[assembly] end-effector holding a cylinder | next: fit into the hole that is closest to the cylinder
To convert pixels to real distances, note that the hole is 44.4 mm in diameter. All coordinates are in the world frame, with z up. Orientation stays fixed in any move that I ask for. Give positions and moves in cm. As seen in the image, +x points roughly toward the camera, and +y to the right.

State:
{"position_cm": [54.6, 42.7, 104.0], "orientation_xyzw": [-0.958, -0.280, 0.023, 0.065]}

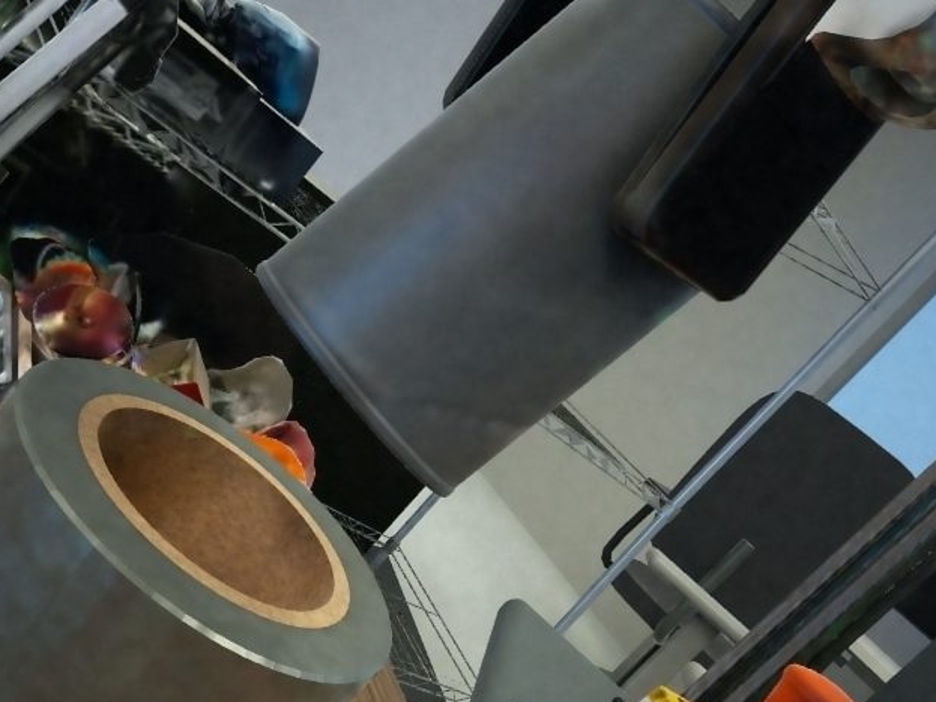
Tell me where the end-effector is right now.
[54.6, 42.7, 104.0]
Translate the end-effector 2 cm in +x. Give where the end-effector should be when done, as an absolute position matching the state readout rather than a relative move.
[56.6, 42.7, 104.0]
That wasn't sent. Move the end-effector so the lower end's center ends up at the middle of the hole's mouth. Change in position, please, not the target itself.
[-0.3, -0.3, -2.8]
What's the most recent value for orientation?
[-0.958, -0.280, 0.023, 0.065]
